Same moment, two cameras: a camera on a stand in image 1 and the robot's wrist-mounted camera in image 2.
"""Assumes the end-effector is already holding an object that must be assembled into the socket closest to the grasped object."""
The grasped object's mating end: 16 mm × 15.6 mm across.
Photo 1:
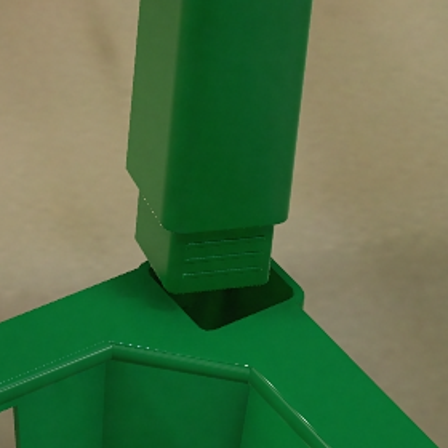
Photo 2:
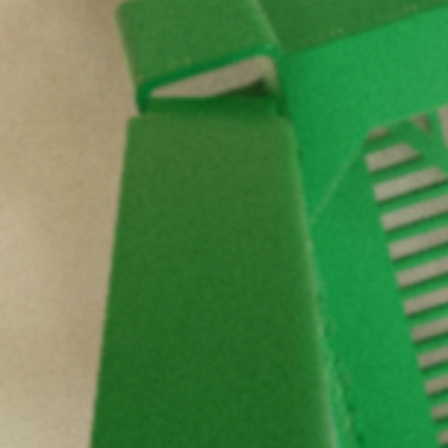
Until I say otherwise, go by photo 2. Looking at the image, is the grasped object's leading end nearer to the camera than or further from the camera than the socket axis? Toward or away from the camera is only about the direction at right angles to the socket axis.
Further
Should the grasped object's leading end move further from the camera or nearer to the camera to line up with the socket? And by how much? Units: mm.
Nearer, 2 mm
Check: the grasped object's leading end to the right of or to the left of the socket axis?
Left
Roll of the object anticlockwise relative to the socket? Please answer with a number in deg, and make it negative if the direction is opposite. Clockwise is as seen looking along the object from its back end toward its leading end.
-15
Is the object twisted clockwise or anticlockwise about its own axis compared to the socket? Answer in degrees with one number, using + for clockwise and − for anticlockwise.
15
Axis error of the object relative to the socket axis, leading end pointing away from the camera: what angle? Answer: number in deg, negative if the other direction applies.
8
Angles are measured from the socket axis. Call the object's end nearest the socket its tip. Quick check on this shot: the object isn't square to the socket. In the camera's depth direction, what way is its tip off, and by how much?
Away from the camera, 8°
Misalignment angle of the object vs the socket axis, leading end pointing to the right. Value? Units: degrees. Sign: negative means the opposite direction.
7
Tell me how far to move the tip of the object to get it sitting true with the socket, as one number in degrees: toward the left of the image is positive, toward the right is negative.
7°
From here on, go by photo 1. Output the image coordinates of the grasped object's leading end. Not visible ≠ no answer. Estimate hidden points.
(202, 262)
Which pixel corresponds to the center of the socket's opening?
(221, 281)
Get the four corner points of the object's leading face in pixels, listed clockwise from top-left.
(134, 240), (235, 229), (271, 284), (168, 295)
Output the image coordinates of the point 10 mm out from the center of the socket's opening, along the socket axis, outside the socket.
(224, 229)
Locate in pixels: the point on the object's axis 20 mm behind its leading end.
(214, 141)
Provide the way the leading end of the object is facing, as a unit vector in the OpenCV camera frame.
[-0.12, 0.85, 0.52]
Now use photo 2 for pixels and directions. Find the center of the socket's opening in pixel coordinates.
(225, 129)
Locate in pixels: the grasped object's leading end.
(212, 156)
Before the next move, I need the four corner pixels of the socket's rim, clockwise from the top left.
(144, 92), (272, 52), (303, 164), (180, 203)
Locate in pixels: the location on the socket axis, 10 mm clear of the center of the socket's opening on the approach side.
(239, 166)
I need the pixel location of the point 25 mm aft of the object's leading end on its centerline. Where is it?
(213, 241)
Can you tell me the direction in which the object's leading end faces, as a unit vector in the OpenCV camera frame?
[0.00, -0.38, 0.92]
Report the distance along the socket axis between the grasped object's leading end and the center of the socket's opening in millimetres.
3 mm
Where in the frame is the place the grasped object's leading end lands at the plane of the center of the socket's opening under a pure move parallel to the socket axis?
(209, 147)
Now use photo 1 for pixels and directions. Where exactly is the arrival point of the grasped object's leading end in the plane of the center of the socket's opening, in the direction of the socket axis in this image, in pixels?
(201, 275)
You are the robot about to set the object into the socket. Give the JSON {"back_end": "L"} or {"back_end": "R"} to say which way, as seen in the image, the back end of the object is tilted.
{"back_end": "R"}
